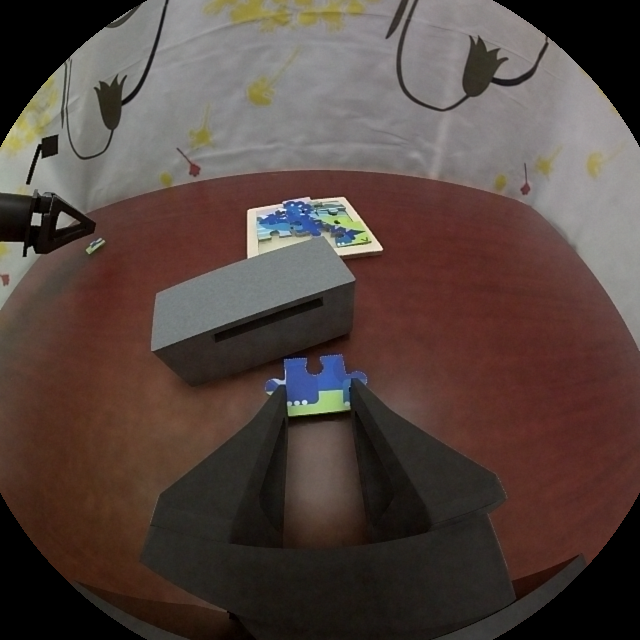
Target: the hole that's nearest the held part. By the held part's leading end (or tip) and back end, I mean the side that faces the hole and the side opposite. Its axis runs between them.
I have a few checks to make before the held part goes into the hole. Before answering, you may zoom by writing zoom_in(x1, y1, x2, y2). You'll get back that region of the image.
zoom_in(170, 230, 440, 500)
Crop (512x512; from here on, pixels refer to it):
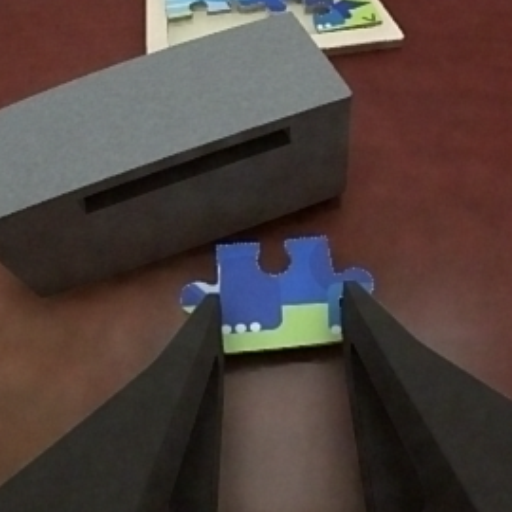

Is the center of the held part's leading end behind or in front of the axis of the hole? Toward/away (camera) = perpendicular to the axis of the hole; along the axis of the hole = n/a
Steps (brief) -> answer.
Leading end at (271, 243), hole at (185, 170)
Gap along the axis ≈ 11.3 mm
Pushed straight in, it lands at (257, 210)
Its miss has a component of 62.7 px away from the viewer
Scale that way ≈ 2.31 px/mm
Offset = 62.7 / 2.31 = 27.1 mm
Final answer: behind

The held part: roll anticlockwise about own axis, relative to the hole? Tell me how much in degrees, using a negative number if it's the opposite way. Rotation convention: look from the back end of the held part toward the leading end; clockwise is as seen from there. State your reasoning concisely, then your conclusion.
Across its leading end, its midline runs from (216, 247) to (325, 238)
Matched to the hole, that would run from (217, 250) to (325, 235)
So it's rolled about 6° clockwise
Final answer: -6

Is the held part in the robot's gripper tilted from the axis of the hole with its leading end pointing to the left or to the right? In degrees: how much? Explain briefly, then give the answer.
Leading end at (271, 243)
20 mm back along its center line: (280, 313)
If it were straight, that would be at (299, 307)
The difference has a component of 19.6 px to the left
At about 4.04 px/mm, that's 19.6 / 4.04 = 4.9 mm
Its back end leans asin(4.9 / 20) = 14° that way, so its leading end points to the right
Final answer: right, 14°

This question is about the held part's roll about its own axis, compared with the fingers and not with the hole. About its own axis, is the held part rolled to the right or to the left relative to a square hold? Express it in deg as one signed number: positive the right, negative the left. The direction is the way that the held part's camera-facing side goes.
2

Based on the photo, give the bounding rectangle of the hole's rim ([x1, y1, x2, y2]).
[75, 126, 291, 214]

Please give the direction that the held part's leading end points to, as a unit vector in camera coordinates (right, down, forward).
[-0.13, -0.79, 0.60]
